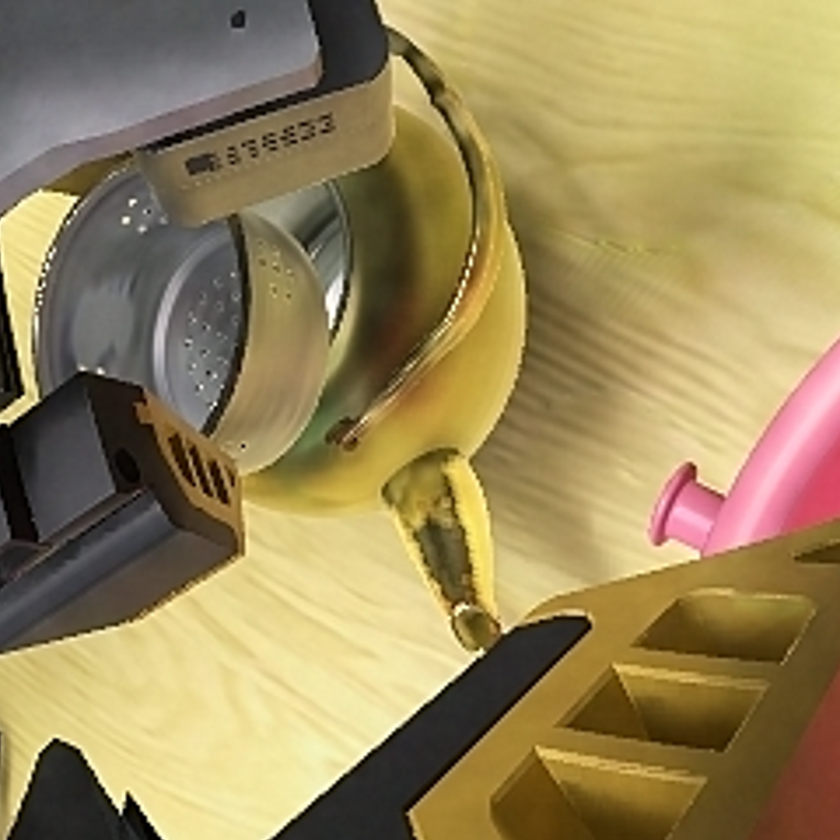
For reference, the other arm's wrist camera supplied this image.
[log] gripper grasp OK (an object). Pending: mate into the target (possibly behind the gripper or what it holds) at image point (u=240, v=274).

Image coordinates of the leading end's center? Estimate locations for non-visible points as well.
x=239, y=346
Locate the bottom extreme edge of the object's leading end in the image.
x=215, y=462
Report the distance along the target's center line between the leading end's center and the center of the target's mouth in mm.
17 mm
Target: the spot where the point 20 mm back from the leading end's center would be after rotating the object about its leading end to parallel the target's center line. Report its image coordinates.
x=191, y=333
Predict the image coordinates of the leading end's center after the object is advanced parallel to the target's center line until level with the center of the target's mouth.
x=276, y=356
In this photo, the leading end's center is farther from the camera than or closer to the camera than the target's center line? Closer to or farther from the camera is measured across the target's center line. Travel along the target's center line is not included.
Closer
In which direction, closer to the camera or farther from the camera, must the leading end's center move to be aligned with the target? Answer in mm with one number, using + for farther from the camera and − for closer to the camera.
20
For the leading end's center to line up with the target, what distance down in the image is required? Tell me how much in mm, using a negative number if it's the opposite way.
-18
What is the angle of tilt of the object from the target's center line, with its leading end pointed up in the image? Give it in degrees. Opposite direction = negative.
0
